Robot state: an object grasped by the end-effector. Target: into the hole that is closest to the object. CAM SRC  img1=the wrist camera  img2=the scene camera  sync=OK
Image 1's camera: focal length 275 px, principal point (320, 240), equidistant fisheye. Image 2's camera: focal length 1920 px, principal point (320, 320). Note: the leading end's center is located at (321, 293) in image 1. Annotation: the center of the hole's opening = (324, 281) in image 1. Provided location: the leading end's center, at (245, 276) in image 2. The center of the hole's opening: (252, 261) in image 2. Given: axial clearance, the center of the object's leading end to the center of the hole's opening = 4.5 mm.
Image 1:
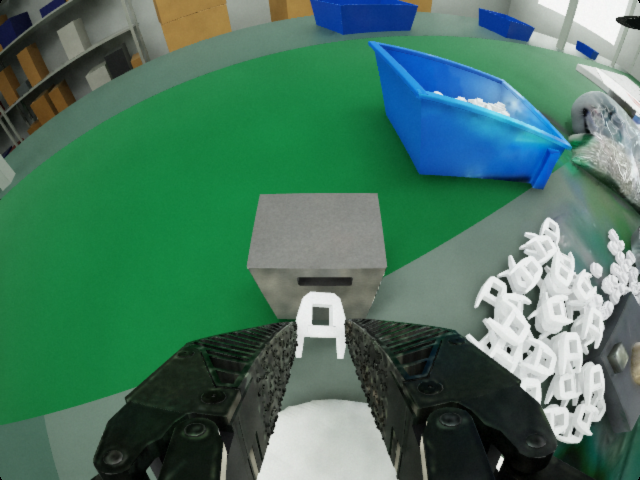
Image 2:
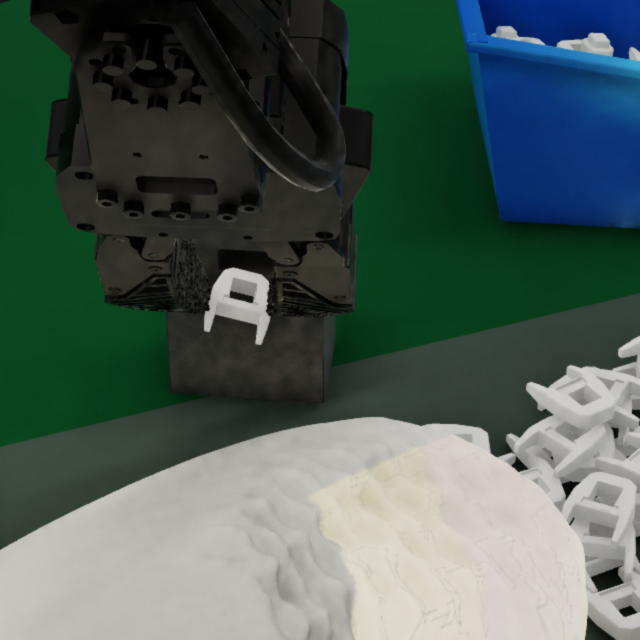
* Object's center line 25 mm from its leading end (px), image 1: (320, 347)
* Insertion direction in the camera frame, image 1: [0.02, -0.84, 0.54]
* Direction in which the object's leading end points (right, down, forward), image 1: [0.01, -0.90, 0.43]
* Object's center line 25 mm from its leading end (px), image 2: (236, 322)
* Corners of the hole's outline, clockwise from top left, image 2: (217, 248), (286, 252), (286, 275), (218, 270)
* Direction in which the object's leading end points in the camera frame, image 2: [0.11, -0.67, 0.73]
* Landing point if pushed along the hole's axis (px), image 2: (247, 270)
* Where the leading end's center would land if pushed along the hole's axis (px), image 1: (321, 284)

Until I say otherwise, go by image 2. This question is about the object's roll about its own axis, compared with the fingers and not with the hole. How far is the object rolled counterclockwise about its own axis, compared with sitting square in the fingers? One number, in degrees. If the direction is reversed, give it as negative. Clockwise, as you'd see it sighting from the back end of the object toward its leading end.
-13.6

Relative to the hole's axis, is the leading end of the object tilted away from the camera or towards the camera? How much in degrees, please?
Towards, 7.0 degrees

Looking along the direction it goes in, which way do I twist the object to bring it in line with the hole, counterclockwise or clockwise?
Twist it 14.7° counterclockwise.

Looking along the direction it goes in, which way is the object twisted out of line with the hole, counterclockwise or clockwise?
It's twisted 14.7° clockwise out of line.

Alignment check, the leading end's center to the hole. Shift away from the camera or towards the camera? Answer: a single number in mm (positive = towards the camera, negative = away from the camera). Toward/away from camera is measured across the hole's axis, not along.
4

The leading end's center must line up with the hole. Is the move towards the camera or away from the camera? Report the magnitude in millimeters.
Towards, 4 mm

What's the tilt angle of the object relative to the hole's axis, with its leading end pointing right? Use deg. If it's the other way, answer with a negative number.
-1.7

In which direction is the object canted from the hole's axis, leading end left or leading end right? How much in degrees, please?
Left, 1.7 degrees

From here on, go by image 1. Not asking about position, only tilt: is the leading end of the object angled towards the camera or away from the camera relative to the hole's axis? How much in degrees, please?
Towards, 7.2 degrees

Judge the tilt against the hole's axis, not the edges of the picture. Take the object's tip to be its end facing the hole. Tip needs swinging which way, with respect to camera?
Away from the camera.
